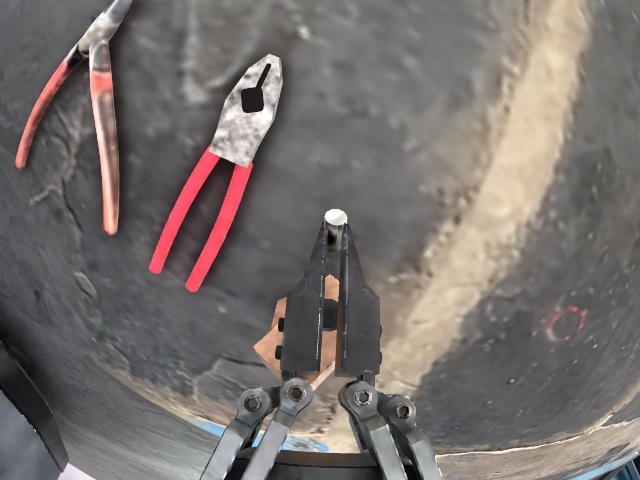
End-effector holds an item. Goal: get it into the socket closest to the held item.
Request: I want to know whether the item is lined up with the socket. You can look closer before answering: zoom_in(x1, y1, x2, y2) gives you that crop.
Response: zoom_in(230, 150, 430, 350)
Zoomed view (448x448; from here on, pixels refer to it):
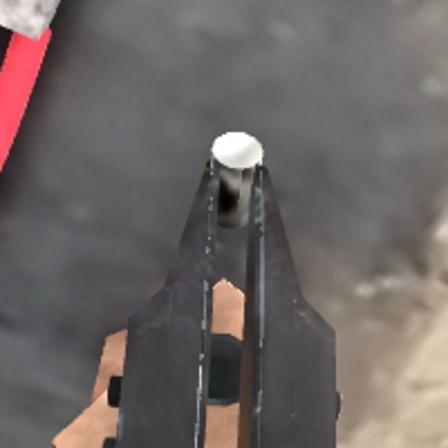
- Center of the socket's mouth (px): x=218, y=368
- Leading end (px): x=229, y=210
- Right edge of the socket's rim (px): x=251, y=372
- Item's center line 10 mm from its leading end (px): x=234, y=178
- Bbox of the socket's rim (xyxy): [186, 339, 251, 399]
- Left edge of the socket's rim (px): x=186, y=364
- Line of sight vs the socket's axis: 22 degrees
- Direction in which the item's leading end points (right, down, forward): [-0.05, 0.63, 0.78]
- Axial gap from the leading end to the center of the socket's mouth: 33.1 mm
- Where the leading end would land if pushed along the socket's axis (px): x=221, y=289
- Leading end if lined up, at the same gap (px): x=227, y=301
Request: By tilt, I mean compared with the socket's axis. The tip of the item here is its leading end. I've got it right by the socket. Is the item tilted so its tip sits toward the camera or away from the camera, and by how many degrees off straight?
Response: Tip toward the camera, 3°
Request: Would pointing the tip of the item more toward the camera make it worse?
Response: Yes
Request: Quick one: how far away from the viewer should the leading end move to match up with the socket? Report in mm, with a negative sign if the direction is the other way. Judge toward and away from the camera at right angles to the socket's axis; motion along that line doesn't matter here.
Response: -20.5
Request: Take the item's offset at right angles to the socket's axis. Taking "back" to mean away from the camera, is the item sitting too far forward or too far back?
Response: too far back
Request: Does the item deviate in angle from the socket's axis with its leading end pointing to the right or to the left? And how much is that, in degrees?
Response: 1 degree left
